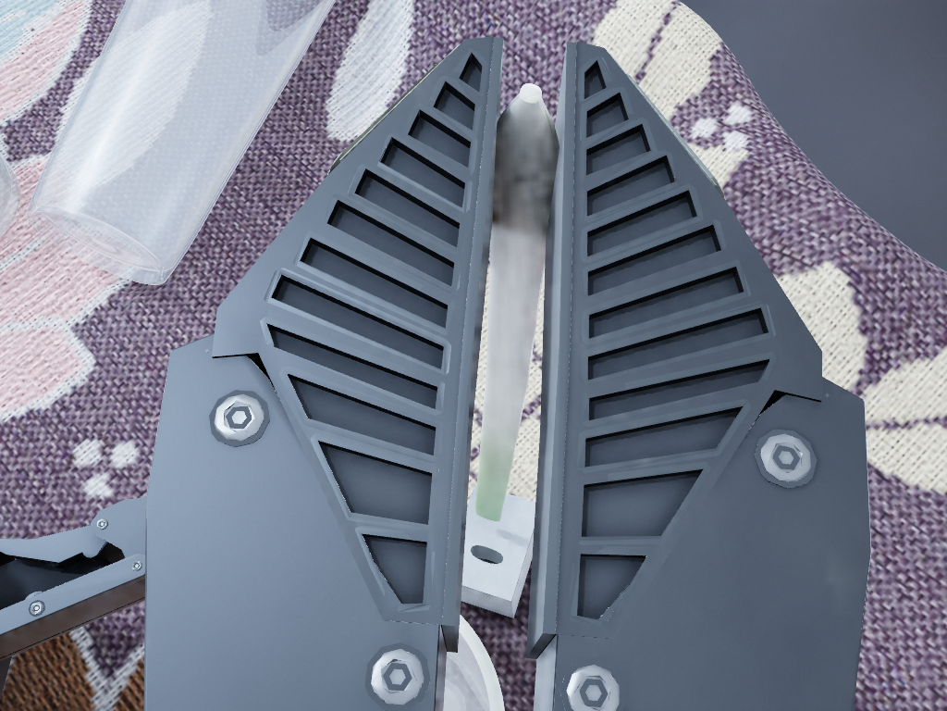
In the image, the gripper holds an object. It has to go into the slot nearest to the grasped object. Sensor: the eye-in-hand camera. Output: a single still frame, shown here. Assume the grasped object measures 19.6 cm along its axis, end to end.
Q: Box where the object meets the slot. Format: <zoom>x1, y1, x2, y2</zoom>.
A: <zoom>440, 480, 560, 600</zoom>
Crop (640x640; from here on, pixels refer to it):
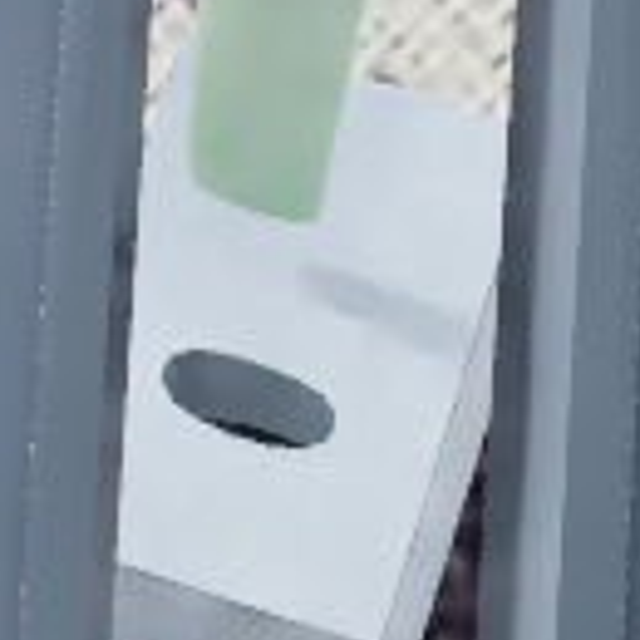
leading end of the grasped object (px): (251, 196)
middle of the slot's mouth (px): (247, 400)
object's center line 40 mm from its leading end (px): (270, 11)
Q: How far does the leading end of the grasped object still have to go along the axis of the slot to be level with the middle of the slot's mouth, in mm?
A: Can't tell exactly when looking along the axis: roughly 7 to 37 mm. A look from the side would help.
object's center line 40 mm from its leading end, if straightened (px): (217, 8)
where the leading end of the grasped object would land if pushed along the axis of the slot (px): (259, 244)
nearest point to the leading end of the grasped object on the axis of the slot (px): (238, 357)
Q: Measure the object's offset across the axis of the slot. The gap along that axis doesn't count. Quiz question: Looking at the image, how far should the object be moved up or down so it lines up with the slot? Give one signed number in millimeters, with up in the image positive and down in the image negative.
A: -9.4 mm
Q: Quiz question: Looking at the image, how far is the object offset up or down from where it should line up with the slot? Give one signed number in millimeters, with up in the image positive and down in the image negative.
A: +9.4 mm
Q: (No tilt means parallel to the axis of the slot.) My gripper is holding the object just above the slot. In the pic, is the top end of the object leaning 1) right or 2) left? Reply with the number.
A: 1
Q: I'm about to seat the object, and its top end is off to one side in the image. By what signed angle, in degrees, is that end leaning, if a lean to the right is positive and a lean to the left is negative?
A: 4°
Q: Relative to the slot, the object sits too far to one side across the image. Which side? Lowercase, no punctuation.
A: right
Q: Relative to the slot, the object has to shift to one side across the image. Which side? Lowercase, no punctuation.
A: left
